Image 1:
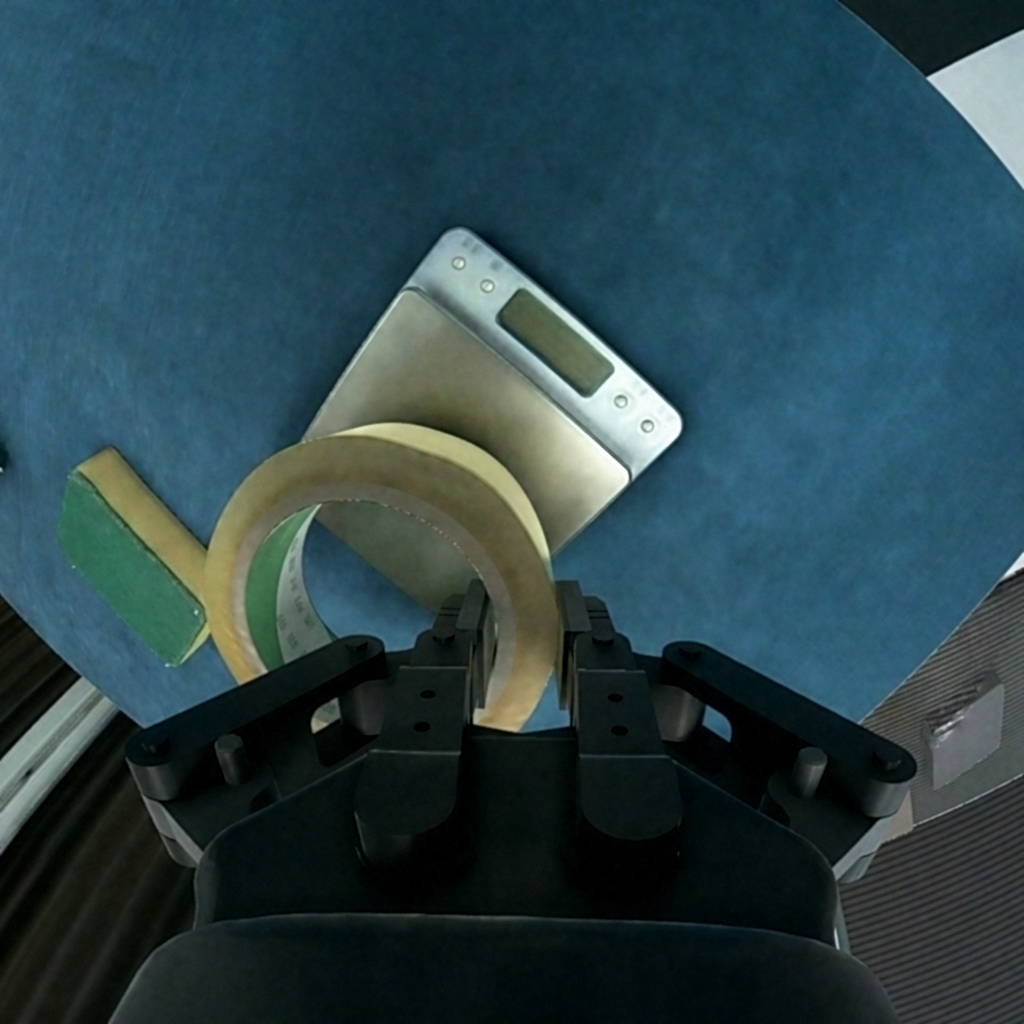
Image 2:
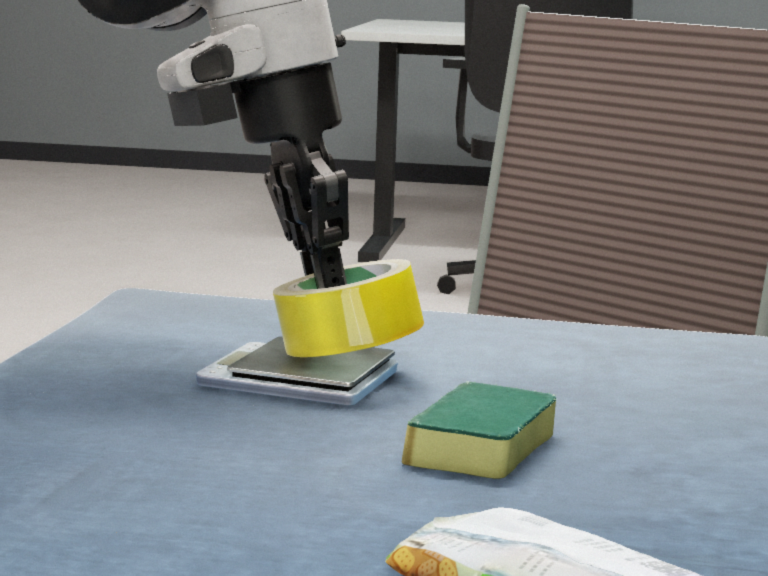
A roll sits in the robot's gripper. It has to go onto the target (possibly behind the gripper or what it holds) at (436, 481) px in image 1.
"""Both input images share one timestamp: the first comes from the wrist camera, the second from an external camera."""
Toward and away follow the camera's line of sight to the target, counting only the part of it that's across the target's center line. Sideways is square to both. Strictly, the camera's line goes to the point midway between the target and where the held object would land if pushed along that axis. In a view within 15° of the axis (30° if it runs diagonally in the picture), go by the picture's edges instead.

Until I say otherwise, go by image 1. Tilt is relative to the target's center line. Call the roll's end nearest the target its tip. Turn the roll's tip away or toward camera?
toward
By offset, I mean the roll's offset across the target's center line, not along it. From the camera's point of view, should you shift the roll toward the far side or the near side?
The near side
